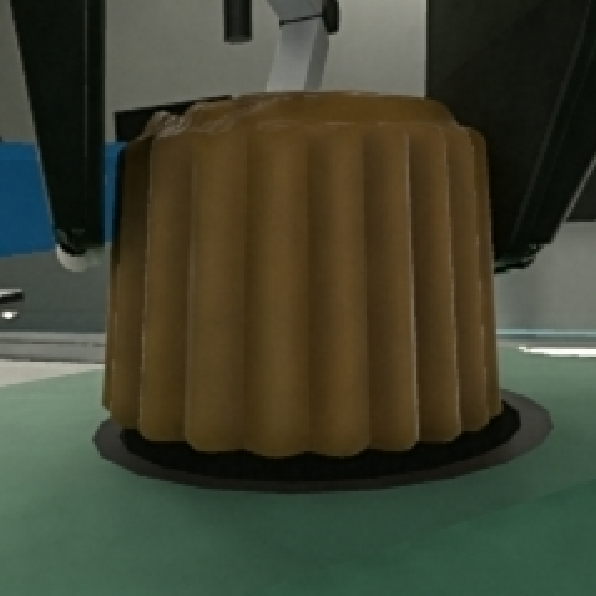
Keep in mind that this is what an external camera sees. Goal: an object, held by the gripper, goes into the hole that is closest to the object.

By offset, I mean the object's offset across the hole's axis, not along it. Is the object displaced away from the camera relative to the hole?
No
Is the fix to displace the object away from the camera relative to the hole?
Yes
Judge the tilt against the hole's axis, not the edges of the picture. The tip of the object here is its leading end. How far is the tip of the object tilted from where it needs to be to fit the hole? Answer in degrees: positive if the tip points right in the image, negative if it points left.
-3°
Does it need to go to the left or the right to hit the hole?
right
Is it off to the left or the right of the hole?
left
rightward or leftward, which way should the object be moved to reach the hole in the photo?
rightward
